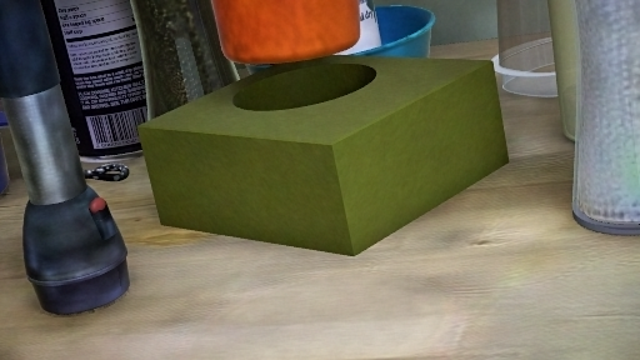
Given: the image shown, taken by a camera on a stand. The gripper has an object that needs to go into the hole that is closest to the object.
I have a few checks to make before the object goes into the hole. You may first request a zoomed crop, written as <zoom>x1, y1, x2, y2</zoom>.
<zoom>140, 0, 440, 300</zoom>
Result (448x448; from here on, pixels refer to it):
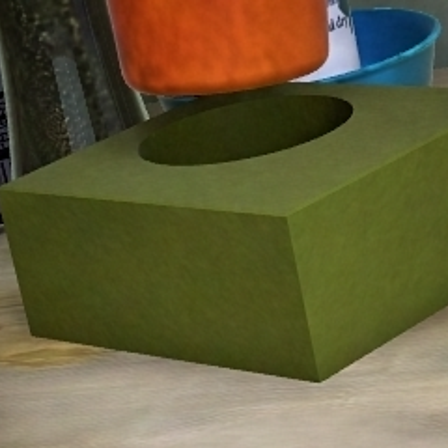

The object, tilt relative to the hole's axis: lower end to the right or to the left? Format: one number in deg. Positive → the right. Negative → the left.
-4

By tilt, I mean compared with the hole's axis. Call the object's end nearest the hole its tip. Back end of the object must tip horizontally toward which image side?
Left

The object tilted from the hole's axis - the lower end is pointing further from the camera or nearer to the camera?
nearer

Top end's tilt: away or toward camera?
away

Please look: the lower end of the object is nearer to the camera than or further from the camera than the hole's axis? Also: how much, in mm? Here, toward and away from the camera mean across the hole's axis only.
Hard to tell from this view: somewhere between 5.0 mm nearer and 5.0 mm further. A closer look or another angle would help.

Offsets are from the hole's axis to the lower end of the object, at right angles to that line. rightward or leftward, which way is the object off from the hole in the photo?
leftward
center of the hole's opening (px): [245, 129]
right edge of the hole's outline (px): [353, 106]
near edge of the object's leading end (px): [231, 93]
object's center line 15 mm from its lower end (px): [222, 31]
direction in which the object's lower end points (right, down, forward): [0.12, 0.96, 0.24]
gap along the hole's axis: 18.0 mm
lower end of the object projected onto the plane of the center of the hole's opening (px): [239, 132]
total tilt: 6°
